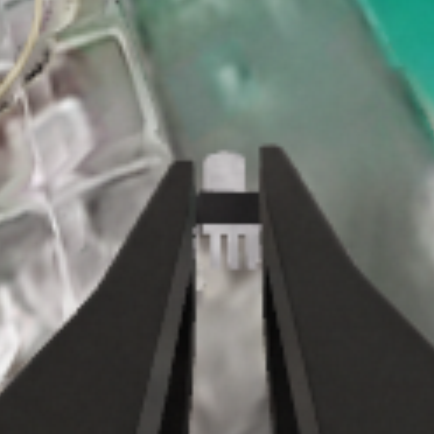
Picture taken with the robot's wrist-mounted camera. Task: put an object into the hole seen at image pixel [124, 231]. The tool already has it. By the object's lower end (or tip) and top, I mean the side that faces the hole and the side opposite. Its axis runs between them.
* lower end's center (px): (218, 220)
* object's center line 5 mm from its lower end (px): (226, 214)
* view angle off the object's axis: 16.7°

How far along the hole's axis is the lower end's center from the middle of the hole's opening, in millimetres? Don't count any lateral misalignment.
Can't tell exactly from nearly end-on: roughly 0 to 8 mm. A side view would help.
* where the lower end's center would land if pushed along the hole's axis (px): (217, 224)

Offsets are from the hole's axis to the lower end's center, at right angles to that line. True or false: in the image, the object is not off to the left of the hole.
True

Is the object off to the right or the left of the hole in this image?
The right

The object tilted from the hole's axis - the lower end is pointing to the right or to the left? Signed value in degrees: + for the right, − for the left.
-11.0

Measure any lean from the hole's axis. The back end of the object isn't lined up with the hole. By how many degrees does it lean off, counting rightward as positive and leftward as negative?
+11.0°

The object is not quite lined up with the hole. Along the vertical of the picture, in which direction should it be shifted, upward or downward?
Downward

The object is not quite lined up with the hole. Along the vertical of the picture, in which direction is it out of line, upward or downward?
Upward
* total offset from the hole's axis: 14.8 mm
